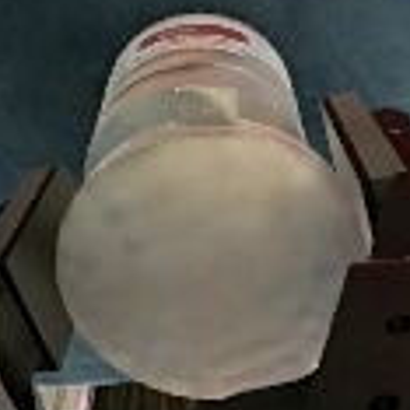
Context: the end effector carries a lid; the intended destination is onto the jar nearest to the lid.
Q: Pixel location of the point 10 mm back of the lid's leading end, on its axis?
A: [211, 281]

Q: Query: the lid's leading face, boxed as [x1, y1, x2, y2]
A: [69, 116, 360, 368]

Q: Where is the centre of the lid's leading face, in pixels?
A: [214, 254]

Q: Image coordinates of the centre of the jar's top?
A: [198, 187]

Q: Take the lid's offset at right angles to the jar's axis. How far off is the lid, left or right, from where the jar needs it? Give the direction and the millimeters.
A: 2.8 mm right

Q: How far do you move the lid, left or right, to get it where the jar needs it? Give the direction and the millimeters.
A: 2.8 mm left

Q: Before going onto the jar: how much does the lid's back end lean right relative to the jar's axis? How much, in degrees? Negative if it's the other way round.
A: -3

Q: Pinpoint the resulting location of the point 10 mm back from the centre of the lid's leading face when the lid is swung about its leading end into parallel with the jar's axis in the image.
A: [215, 293]

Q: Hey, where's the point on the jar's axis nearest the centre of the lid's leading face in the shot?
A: [198, 262]

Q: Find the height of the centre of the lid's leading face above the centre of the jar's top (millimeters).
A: 23.9 mm

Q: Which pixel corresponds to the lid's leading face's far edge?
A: [212, 369]

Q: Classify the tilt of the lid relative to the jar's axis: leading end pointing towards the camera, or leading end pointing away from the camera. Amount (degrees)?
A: away, 14 degrees

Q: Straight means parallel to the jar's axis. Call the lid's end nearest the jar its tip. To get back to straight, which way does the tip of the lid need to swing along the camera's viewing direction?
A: Toward the camera

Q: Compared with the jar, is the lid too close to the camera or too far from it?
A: Too close

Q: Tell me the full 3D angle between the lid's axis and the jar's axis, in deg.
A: 14 degrees
